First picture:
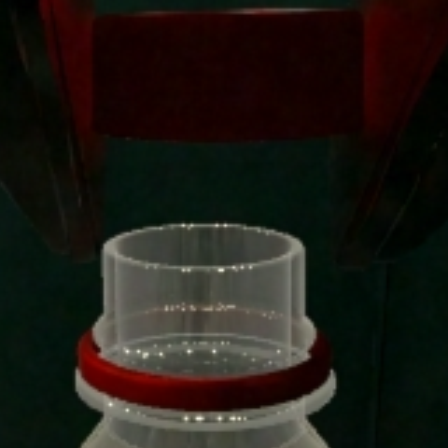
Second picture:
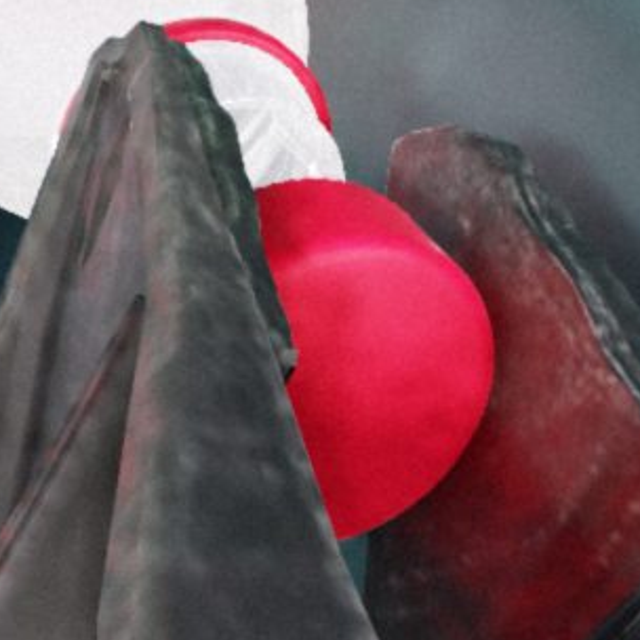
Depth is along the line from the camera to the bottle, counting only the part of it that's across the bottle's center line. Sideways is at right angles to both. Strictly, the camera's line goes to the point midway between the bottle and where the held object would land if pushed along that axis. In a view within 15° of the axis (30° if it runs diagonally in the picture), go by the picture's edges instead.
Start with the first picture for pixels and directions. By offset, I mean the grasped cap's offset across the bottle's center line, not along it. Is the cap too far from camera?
No
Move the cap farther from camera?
Yes
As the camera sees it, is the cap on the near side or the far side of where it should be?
the near side
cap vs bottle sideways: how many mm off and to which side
3.0 mm, right
